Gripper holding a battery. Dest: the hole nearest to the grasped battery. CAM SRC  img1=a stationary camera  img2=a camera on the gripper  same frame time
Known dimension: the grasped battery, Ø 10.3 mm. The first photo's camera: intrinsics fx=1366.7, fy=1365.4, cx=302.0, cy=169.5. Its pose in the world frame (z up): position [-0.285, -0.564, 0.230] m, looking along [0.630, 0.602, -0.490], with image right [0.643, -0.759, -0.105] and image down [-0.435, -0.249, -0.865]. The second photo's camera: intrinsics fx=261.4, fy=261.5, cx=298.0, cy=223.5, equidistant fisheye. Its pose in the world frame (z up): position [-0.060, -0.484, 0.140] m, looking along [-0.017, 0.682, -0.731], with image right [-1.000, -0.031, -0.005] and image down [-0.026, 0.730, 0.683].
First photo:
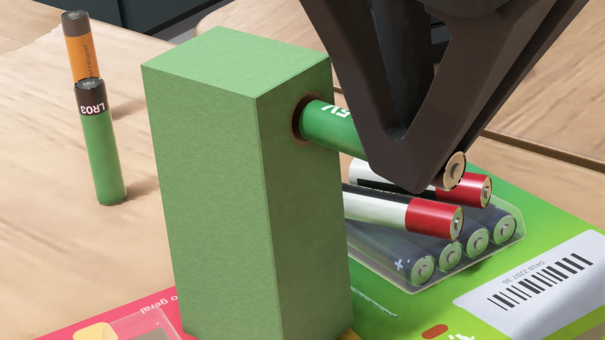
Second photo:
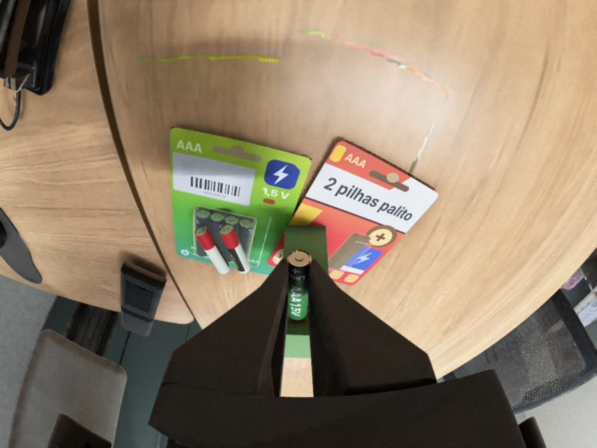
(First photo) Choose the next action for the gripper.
Swing the battery's back end 3 degrees toward the top of the picture and 2 degrees nearer to the camera, pivoting on its leading end. Then guide it straight in.
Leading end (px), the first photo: [310, 118]
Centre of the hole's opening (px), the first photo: [307, 117]
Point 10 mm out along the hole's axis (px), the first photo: [338, 127]
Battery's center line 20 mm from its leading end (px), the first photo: [374, 141]
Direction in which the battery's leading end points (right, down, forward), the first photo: [-0.77, -0.30, 0.56]
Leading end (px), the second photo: [297, 312]
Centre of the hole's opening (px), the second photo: [297, 313]
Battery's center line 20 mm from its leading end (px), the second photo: [298, 291]
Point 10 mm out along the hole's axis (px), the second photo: [298, 304]
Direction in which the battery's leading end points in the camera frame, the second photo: [-0.02, 0.77, 0.64]
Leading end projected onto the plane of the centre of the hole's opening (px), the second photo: [297, 312]
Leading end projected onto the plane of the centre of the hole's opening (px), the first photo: [308, 118]

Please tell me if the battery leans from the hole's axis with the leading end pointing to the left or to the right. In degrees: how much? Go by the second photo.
1 degree right

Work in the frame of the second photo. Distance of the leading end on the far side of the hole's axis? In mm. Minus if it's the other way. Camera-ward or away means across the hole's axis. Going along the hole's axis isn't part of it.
0.3
